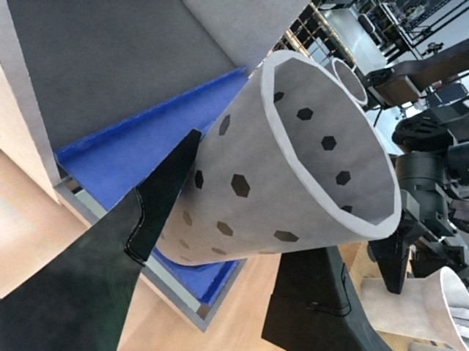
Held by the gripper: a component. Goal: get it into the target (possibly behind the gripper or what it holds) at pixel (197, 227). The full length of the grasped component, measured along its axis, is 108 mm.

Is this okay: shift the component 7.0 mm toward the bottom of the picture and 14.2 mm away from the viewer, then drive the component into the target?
Yes. It's already straight, so go ahead.
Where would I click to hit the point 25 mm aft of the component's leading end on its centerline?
(209, 209)
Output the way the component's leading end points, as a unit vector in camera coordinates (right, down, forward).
[-0.54, 0.38, 0.75]
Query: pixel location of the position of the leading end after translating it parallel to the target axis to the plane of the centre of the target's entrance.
(178, 226)
